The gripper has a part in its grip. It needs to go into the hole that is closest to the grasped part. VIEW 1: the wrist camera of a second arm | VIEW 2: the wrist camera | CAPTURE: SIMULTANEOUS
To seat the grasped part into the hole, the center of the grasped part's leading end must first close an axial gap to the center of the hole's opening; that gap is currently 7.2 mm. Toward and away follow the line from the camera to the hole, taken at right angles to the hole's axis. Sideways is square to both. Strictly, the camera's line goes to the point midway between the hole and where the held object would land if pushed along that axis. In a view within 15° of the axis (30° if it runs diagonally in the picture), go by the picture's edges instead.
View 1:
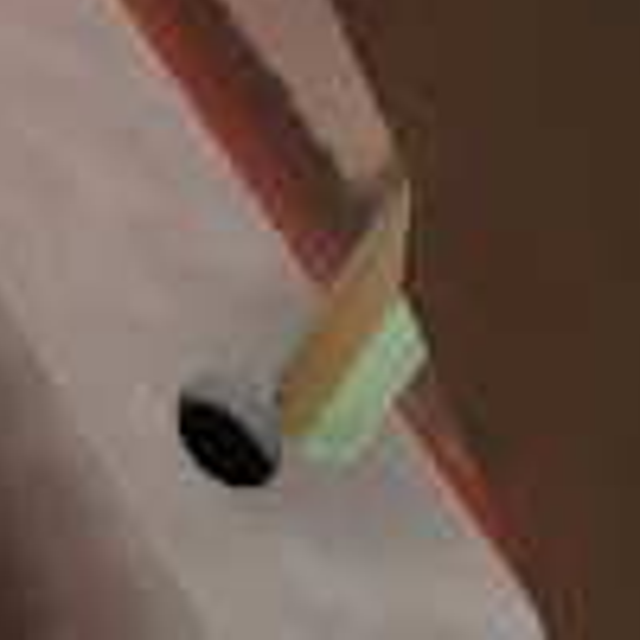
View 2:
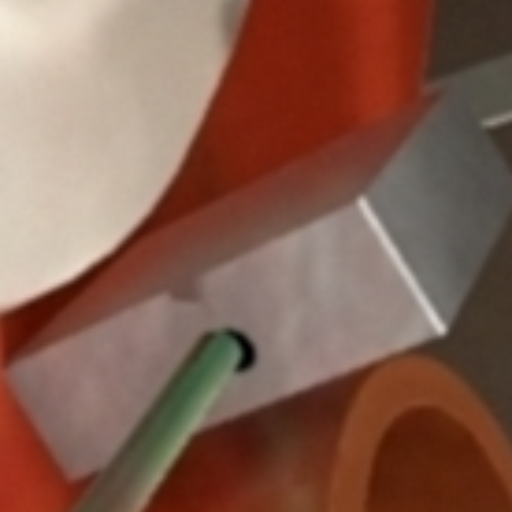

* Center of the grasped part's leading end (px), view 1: (318, 412)
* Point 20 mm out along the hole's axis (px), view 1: (306, 320)
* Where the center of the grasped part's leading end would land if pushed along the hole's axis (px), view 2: (236, 326)

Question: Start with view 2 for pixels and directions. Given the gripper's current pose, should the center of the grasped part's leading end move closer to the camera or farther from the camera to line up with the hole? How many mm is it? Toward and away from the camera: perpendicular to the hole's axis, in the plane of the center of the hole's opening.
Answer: Farther, 4 mm

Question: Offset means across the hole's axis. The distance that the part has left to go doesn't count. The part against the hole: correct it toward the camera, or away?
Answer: away
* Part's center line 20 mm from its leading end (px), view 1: (387, 306)
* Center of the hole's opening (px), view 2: (233, 351)
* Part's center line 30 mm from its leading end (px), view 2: (136, 467)
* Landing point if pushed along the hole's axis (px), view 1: (290, 451)
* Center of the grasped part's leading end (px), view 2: (218, 348)
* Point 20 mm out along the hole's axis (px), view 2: (180, 417)
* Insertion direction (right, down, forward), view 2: [0.44, -0.28, 0.86]
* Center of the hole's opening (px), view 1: (229, 431)

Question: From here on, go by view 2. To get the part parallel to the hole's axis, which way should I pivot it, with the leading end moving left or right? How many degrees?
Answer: Right, 3°
